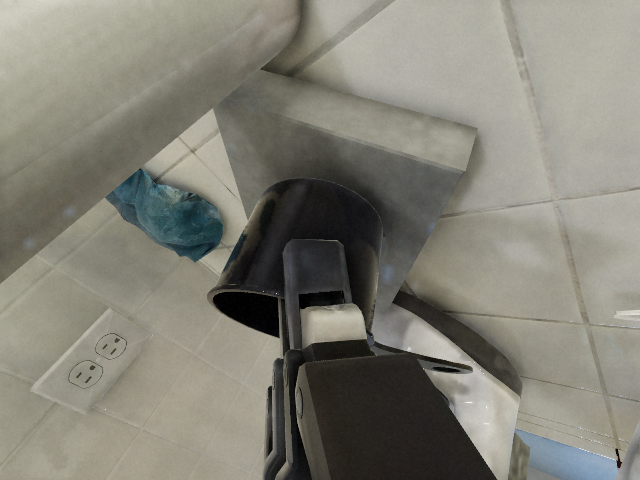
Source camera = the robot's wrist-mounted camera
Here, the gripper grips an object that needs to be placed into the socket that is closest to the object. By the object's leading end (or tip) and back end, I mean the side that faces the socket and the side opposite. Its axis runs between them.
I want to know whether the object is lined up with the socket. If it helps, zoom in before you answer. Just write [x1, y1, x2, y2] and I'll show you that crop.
[180, 80, 480, 380]
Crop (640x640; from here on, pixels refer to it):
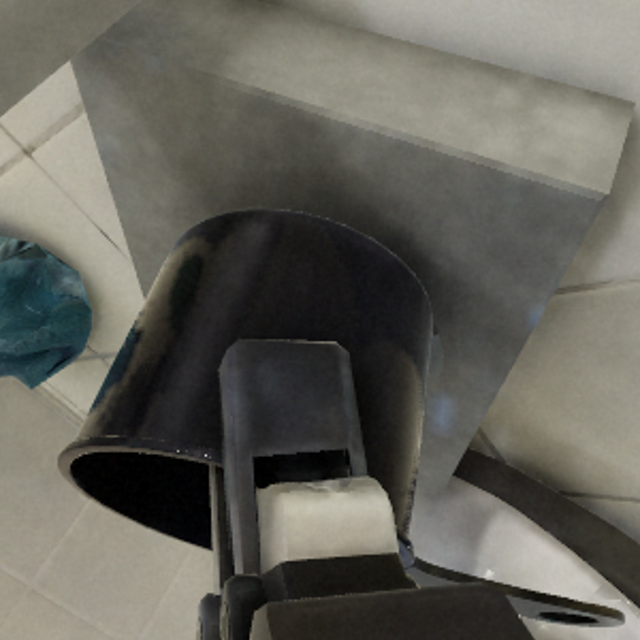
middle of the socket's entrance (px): [315, 323]
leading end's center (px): [300, 297]
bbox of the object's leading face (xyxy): [176, 203, 430, 365]
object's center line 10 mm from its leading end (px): [290, 328]
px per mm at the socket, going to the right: 3.3
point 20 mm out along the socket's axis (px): [286, 375]
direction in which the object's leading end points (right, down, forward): [0.24, -0.83, 0.50]
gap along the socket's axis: 9 mm
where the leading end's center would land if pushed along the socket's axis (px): [314, 274]
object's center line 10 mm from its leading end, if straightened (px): [283, 324]
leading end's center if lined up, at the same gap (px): [303, 345]

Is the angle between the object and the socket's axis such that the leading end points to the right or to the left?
left

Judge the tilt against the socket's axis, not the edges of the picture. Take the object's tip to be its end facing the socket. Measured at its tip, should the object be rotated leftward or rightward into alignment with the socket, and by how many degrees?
Rightward, 13°

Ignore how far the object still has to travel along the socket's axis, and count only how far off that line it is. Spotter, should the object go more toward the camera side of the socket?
No

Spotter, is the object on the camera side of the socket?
Yes
